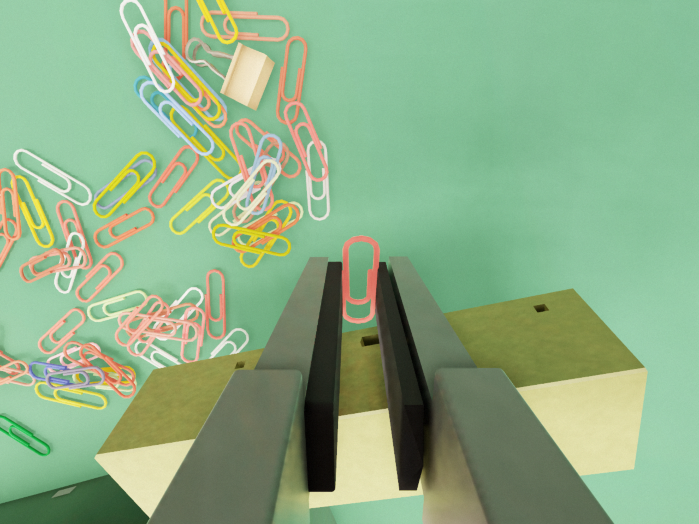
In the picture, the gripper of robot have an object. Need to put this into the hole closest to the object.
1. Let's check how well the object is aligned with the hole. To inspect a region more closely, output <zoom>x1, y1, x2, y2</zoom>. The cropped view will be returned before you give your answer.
<zoom>260, 230, 430, 400</zoom>
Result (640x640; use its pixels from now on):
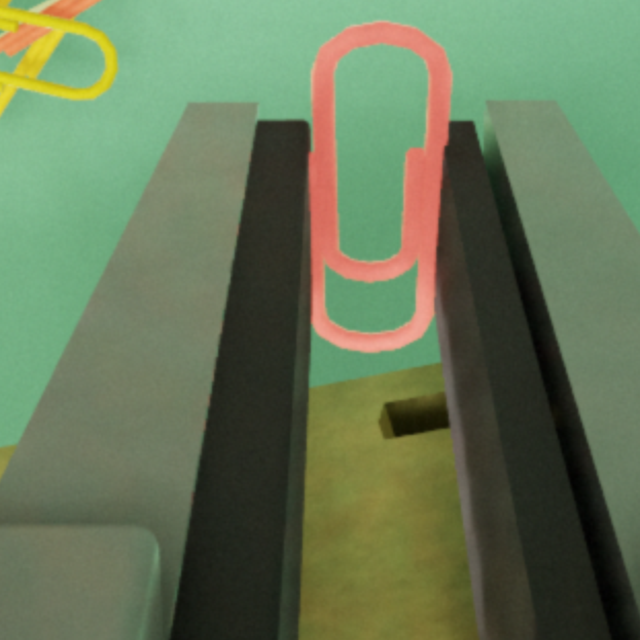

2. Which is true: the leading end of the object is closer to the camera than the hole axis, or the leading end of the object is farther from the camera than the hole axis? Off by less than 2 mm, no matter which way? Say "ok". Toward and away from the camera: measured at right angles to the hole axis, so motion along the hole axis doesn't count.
ok

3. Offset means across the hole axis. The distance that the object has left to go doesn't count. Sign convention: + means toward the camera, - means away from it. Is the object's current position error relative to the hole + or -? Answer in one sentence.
The error is -.

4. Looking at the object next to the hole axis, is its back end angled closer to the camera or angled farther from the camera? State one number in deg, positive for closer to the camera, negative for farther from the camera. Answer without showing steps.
19

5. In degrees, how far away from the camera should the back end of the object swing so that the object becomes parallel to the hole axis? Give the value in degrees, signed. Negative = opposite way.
19

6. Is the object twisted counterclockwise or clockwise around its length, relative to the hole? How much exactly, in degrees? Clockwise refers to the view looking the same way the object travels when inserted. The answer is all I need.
clockwise, 2 degrees

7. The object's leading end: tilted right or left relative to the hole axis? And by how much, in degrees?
left, 11 degrees

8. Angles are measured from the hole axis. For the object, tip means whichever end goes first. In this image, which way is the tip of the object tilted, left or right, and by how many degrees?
Left, 11 degrees

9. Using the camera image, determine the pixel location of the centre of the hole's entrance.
(457, 407)

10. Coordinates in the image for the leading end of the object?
(370, 348)

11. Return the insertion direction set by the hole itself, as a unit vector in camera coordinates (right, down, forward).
[0.26, 0.85, 0.45]

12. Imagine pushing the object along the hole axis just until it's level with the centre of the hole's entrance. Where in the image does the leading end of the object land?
(393, 419)

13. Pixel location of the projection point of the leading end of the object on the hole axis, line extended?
(436, 335)

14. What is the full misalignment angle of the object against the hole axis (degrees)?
22 degrees
